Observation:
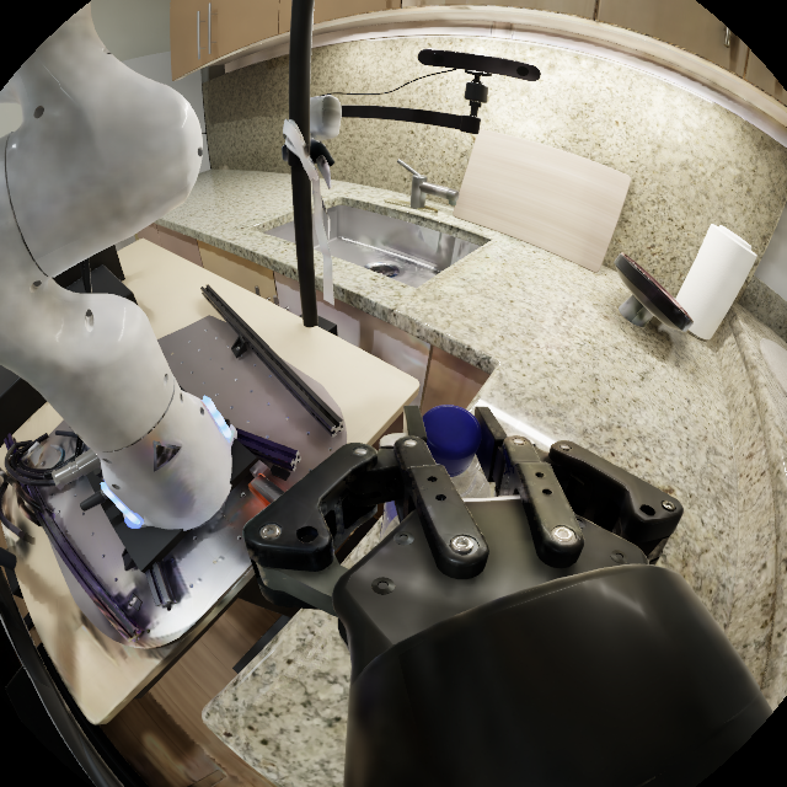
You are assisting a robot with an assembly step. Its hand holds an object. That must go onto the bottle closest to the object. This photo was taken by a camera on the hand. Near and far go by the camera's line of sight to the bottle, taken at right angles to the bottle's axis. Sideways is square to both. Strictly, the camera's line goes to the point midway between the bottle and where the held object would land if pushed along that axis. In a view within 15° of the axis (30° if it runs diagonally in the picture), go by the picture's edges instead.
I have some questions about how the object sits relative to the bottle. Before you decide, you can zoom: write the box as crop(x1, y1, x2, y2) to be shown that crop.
crop(390, 370, 540, 520)
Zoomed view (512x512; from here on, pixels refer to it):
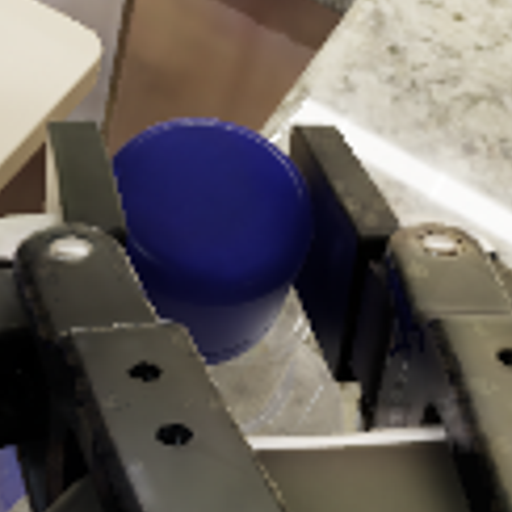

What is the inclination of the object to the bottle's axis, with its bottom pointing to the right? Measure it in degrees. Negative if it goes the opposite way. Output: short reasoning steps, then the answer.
Bottom at (185, 278)
20 mm back along its center line: (208, 204)
If it were straight, that would be at (211, 200)
The difference has a component of 1.3 px to the left
At about 7.33 px/mm, that's 1.3 / 7.33 = 0.2 mm
Its top leans asin(0.2 / 20) = 1° that way, so its bottom points to the right
=> 1

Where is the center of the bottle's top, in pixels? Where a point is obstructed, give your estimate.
(235, 293)

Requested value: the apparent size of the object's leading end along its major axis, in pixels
199 px

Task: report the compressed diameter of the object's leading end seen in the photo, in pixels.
169 px

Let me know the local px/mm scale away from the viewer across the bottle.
5.4

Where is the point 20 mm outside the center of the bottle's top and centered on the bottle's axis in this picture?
(265, 218)

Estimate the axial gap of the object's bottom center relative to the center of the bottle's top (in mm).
3.4 mm

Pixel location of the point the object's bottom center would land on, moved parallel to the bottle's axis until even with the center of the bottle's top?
(181, 290)
